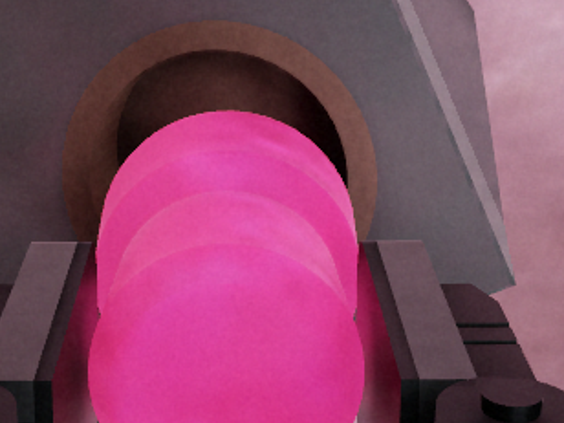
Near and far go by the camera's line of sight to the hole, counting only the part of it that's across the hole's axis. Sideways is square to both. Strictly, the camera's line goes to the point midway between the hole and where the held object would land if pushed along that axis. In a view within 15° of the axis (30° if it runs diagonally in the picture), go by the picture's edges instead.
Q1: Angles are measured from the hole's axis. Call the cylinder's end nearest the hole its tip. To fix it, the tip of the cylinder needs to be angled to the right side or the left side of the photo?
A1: It needs to be angled to the right side.
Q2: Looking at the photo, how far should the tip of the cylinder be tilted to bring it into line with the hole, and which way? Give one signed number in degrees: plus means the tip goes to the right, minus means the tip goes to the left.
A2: 9.0°
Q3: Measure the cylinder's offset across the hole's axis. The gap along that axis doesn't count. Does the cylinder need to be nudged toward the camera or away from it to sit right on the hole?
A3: Toward it
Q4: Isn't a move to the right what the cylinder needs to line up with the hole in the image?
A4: No
